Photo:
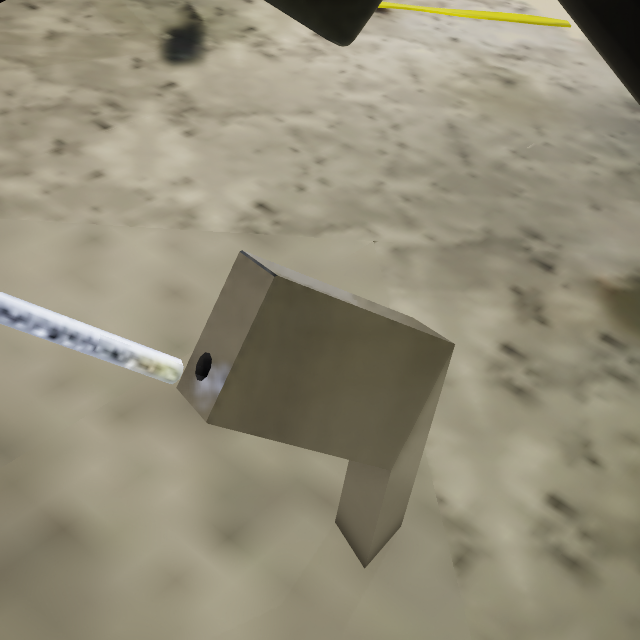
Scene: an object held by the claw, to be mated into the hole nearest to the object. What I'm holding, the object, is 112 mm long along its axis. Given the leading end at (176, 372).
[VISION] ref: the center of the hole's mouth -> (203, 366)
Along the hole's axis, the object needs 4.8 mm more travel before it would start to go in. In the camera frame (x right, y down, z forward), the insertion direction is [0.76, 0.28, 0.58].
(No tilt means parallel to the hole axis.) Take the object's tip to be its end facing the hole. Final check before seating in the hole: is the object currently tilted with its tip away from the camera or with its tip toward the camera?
It is tilted with its tip 1.8° away from the camera.
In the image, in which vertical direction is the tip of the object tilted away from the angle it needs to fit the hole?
Down
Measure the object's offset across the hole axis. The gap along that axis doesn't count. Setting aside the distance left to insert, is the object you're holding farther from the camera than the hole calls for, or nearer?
Farther
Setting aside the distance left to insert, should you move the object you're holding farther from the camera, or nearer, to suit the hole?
Nearer
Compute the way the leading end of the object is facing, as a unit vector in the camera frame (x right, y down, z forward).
[0.73, 0.33, 0.60]
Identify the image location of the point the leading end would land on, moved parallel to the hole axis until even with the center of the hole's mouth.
(194, 377)
